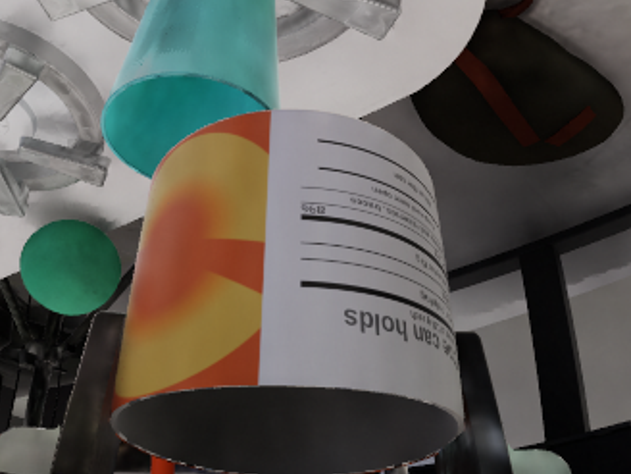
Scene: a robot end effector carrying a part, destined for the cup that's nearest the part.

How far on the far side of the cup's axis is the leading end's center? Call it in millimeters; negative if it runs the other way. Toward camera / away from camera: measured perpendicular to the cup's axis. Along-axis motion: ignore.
-8.9
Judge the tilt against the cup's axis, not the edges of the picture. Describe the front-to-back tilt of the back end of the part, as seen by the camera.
Leaning toward the camera
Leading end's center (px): (291, 206)
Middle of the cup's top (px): (190, 138)
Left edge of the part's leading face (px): (150, 193)
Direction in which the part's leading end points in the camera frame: [0.05, -0.72, 0.69]
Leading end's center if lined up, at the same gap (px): (178, 215)
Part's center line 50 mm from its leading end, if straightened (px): (282, 423)
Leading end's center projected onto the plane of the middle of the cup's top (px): (294, 127)
